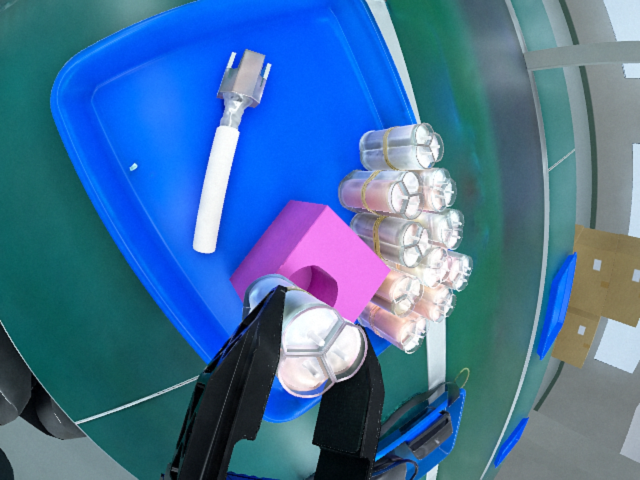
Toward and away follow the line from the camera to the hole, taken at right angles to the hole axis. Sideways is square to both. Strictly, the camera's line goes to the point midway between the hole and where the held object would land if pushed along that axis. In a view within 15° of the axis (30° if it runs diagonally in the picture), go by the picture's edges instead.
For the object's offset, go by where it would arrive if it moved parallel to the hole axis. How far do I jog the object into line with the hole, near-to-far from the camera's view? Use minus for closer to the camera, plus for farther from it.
+17.4 mm

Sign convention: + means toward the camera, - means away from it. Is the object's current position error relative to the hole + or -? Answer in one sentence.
The error is +.

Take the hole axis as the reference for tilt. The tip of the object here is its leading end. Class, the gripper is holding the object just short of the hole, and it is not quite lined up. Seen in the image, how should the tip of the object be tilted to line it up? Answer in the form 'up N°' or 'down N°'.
up 3°

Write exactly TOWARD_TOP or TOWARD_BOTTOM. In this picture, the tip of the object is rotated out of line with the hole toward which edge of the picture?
TOWARD_BOTTOM

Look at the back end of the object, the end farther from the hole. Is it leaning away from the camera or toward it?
Toward it

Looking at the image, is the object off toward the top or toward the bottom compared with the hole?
It's off toward the bottom of the image.

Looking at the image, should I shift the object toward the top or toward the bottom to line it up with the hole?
Shift it toward the top of the image.
